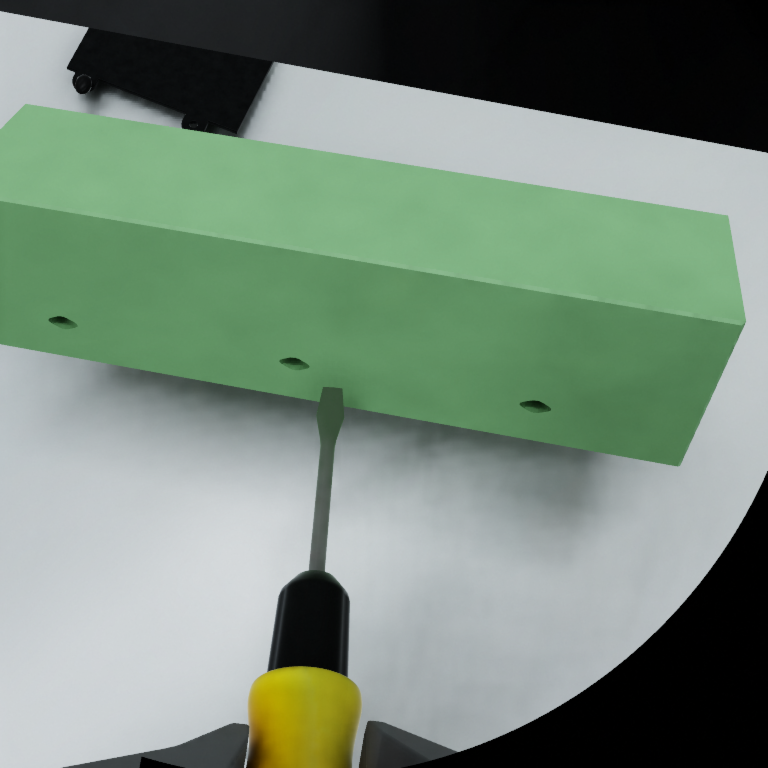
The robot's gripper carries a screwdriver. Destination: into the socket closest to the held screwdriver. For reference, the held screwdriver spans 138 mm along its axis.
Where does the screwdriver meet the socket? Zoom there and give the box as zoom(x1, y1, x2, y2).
zoom(250, 310, 440, 500)
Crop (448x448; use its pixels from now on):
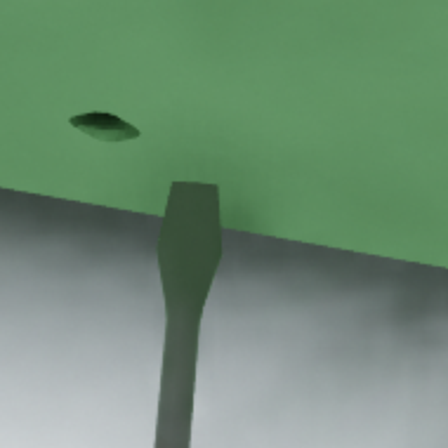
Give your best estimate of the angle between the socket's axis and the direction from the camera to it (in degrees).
45 deg
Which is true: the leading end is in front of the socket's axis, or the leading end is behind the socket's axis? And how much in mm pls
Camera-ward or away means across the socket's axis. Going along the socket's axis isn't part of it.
In front, 5 mm
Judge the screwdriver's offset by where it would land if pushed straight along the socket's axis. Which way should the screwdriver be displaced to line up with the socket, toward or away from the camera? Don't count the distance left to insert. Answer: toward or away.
away
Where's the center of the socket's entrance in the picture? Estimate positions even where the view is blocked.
(104, 127)
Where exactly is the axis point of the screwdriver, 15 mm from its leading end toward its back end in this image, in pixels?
(183, 314)
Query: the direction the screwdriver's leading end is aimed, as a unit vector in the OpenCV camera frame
[0.02, -0.71, 0.71]
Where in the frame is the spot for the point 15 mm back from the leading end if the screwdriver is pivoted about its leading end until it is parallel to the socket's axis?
(155, 309)
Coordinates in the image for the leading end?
(195, 183)
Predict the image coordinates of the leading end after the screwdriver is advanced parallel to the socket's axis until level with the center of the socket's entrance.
(213, 125)
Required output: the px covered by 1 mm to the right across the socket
11.1
